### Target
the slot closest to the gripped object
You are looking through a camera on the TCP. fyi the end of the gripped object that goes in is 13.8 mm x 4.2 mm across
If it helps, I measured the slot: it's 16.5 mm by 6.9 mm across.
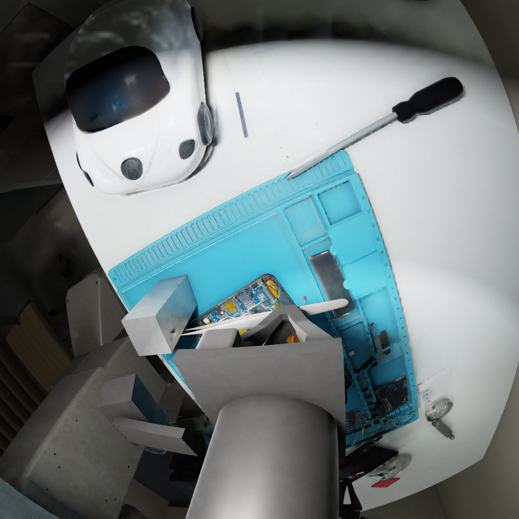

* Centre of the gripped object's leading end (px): (182, 332)
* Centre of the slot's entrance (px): (173, 333)
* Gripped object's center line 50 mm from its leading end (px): (240, 323)
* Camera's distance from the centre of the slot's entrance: 22.9 cm
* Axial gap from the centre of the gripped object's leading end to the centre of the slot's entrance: 11.4 mm
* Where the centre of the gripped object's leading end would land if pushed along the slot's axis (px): (170, 334)

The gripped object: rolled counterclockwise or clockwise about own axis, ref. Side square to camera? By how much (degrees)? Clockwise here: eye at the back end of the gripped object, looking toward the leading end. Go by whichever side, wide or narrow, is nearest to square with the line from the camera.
Hard to tell from this view: probably between 1 degree clockwise and 28 degrees counterclockwise. I'd look again from closer, or from another side.

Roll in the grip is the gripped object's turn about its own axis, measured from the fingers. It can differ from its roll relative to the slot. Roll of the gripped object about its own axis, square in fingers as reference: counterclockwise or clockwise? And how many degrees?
Hard to tell from this view: probably between 35 degrees clockwise and 6 degrees clockwise. A closer look or another angle would help.

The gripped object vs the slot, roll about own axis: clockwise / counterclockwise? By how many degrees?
Unclear from this view: somewhere between 29 degrees clockwise and 1 degree clockwise. A closer look or another angle would help.

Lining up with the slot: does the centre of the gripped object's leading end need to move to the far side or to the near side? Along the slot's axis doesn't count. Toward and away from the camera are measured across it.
Far side
